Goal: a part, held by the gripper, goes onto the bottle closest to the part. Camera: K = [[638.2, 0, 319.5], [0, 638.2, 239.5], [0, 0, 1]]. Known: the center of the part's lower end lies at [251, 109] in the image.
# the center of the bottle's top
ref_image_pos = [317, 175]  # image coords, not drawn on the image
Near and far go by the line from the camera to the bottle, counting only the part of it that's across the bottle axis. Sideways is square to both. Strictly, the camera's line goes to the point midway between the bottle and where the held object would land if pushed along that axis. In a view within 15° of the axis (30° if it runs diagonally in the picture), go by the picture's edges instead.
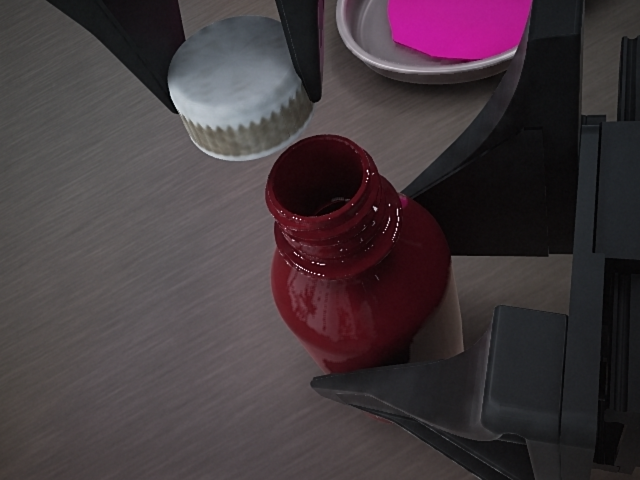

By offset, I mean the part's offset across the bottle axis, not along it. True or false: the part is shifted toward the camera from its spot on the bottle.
False

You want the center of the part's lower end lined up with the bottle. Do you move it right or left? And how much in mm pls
Right, 7 mm

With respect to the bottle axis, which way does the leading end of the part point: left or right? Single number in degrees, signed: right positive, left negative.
-5

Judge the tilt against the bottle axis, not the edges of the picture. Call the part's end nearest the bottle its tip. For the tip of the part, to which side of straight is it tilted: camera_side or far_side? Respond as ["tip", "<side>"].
["tip", "camera_side"]

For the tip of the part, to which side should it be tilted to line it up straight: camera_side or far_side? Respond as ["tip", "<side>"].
["tip", "far_side"]

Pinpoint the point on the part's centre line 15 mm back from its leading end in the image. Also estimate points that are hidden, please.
[232, 59]

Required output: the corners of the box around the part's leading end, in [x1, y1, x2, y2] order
[187, 62, 316, 161]

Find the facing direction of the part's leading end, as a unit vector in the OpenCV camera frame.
[0.17, 0.53, 0.83]

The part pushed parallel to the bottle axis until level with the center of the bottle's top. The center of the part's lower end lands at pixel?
[267, 139]

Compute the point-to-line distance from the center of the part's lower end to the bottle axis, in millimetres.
18 mm
